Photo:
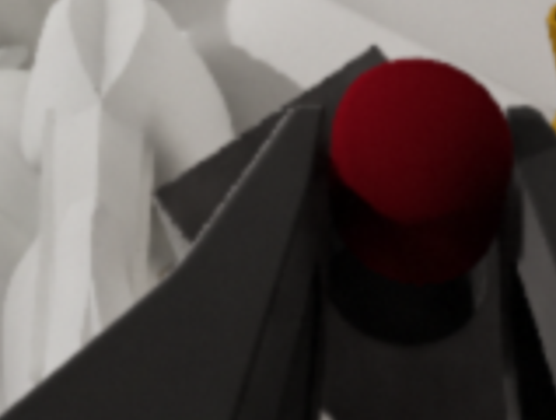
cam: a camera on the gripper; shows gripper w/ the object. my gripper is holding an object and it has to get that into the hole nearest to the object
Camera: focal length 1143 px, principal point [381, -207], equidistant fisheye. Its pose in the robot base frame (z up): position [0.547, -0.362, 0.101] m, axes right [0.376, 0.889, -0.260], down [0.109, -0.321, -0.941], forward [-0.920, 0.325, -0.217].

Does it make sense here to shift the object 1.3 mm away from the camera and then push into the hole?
No. That move goes the wrong way. Swing the object's back end 4 deg left and 8 deg away from the camera, pivoting on its leading end. Shift the object 1.3 mm towards the camera. Then guide it straight in.

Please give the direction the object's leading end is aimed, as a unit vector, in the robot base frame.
[-0.74, 0.03, -0.67]

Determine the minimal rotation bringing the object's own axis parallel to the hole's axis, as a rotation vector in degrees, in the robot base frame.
[-1, -9, 1]

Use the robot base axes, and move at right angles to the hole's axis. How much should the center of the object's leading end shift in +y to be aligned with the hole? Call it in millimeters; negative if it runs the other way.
-1.0
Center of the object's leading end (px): [414, 201]
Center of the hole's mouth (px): [401, 267]
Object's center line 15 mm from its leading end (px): [431, 164]
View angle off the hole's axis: 18 deg
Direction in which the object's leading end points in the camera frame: [-0.08, 0.55, 0.83]
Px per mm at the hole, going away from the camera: 8.1
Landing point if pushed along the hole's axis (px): [405, 257]
